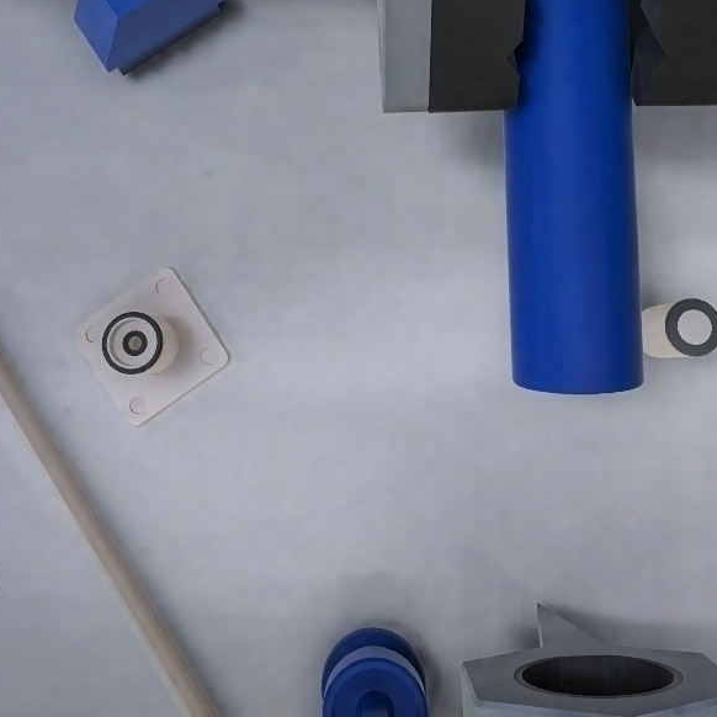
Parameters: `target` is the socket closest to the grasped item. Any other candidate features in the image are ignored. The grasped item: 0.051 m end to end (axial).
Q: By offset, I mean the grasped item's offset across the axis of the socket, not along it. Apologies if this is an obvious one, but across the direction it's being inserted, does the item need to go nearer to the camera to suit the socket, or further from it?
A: further
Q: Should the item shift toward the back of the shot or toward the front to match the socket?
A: Toward the back
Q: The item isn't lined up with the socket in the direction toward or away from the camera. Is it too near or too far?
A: Too near
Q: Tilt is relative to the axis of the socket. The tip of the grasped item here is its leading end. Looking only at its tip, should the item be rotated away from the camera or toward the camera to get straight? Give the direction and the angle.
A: Toward the camera, 10°
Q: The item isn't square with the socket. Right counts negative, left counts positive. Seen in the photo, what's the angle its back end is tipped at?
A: -2°
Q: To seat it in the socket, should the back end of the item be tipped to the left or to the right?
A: left
